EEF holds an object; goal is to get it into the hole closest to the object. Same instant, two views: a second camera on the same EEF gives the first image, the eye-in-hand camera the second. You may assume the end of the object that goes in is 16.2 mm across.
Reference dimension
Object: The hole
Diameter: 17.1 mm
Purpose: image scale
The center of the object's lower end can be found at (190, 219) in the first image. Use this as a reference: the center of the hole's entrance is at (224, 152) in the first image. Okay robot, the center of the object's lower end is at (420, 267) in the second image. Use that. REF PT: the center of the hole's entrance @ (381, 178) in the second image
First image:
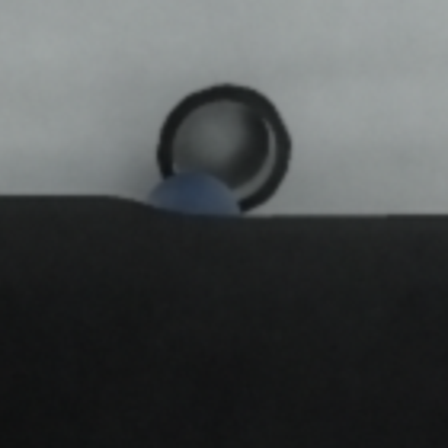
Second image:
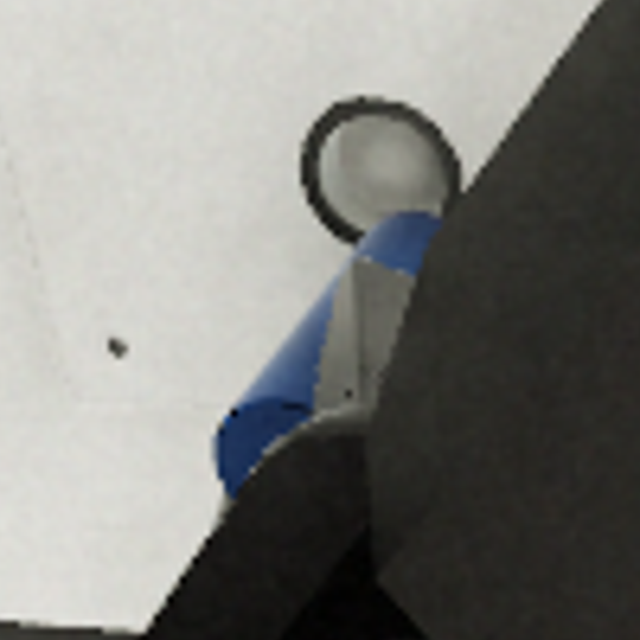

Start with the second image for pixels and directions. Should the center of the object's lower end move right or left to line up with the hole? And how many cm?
Left, 0.6 cm

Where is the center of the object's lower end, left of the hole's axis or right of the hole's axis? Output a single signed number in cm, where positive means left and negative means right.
-0.6

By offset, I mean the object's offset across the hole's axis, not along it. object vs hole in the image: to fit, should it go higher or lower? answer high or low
high

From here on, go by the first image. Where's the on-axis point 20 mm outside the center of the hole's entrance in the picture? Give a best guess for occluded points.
(237, 180)

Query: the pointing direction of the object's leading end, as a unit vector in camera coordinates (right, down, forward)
[-0.09, -0.21, 0.97]

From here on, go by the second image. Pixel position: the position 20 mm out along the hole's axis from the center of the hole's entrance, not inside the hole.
(327, 240)

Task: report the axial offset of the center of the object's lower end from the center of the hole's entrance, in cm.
0.3 cm

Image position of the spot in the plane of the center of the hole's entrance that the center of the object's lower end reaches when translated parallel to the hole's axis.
(426, 257)

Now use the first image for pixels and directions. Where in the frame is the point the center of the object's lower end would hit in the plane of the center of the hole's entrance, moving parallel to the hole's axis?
(189, 214)
